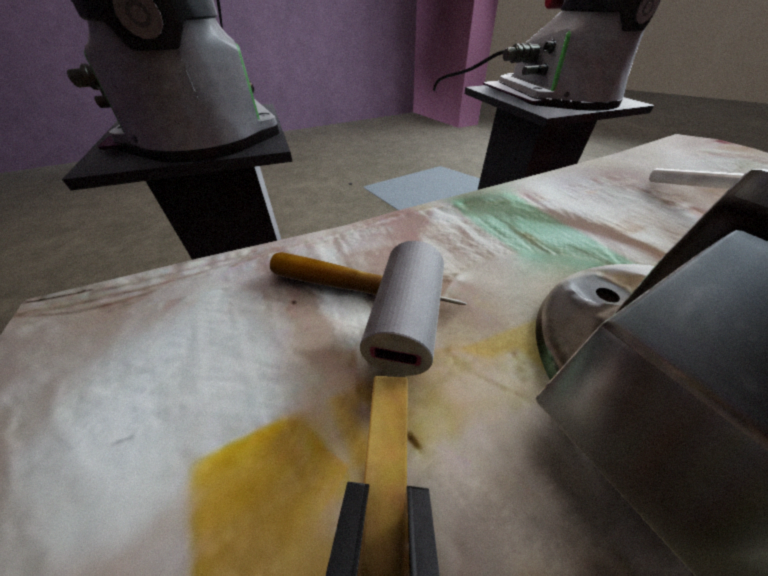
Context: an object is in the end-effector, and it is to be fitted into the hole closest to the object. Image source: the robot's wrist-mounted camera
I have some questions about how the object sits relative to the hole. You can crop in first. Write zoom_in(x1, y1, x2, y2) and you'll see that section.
zoom_in(240, 330, 480, 570)
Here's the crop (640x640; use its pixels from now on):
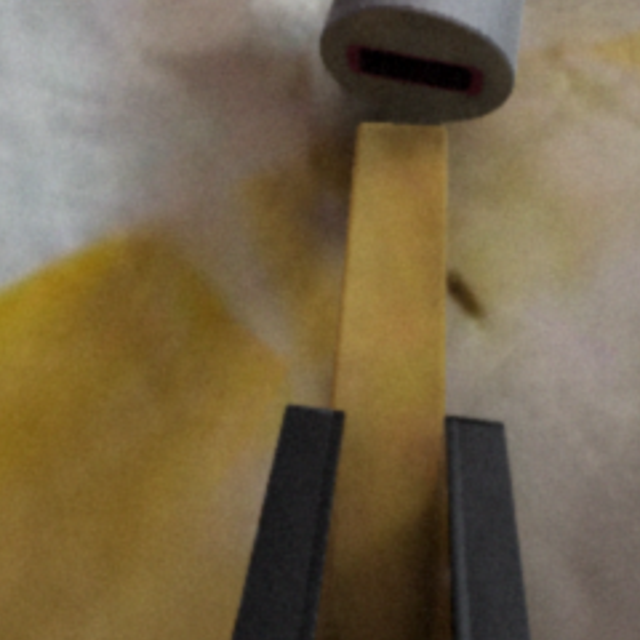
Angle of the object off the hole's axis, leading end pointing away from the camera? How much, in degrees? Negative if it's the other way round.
-8
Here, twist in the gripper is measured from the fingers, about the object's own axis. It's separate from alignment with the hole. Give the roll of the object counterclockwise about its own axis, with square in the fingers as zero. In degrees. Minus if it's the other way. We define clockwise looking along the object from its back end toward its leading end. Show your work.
Across its leading end, its midline runs from [357, 122] to [446, 128]
Square in the fingers, that would run from [357, 122] to [446, 128]
So it's rolled about 0°
Final answer: 0
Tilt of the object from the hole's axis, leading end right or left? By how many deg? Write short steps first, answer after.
Leading end at [402, 125]
50 mm back along its center line: [379, 563]
If it were straight, that would be at [307, 550]
The difference has a component of 75.4 px right
At about 9.26 px/mm, that's 75.4 / 9.26 = 8.1 mm
Its back end leans asin(8.1 / 50) = 9° that way, so its leading end points left
Final answer: Left, 9°
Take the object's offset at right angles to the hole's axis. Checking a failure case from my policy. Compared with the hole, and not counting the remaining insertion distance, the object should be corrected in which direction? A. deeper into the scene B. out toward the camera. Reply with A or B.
B
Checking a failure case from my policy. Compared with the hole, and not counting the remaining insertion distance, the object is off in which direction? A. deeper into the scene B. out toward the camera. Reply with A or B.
A
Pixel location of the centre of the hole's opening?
[414, 70]
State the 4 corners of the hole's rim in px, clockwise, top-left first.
[357, 47], [473, 68], [469, 92], [358, 71]
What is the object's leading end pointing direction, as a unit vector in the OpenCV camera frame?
[0.07, -0.80, 0.59]
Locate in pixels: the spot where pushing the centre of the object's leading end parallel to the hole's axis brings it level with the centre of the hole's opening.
[413, 76]
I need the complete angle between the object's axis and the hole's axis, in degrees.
12°
